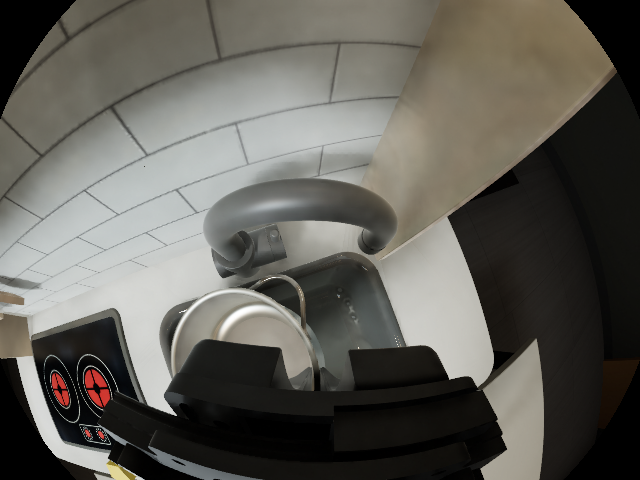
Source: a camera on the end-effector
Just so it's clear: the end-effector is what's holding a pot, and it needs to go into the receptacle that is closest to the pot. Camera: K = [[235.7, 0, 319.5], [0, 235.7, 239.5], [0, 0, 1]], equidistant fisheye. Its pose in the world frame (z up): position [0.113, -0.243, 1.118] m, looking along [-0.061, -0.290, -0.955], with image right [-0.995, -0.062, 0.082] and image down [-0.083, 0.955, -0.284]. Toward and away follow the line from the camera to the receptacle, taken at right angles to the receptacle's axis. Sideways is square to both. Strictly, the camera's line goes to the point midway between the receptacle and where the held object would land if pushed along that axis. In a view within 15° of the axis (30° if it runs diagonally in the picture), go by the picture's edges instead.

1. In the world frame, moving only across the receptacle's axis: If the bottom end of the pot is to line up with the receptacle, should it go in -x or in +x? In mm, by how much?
-x, 16.7 mm
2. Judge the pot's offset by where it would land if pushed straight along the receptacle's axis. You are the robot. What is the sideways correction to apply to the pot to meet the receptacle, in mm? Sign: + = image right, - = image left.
+18.9 mm
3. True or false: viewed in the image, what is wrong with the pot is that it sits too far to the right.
False
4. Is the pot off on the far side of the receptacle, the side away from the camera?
No
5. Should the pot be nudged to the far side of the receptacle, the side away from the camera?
Yes
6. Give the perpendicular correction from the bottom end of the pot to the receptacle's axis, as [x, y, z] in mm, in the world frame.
[-16.7, 9.6, 0.0]
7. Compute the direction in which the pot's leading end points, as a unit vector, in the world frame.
[-0.28, 0.03, -0.96]
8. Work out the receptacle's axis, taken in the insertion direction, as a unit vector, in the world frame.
[0.00, 0.00, -1.00]
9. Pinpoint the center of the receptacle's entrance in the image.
(283,371)
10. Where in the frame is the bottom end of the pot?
(263,363)
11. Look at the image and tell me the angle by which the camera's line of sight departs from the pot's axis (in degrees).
27°
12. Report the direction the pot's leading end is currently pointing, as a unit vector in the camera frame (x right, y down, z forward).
[0.20, 0.33, 0.92]
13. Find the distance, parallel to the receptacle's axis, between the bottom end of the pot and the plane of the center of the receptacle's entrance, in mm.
Unclear from this far: roughly 13 to 37 mm. A closer look would help.
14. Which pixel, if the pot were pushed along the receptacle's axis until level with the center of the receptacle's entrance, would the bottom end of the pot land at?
(266,359)
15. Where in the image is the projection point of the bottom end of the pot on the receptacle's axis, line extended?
(281,375)
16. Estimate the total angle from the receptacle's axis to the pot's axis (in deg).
17°
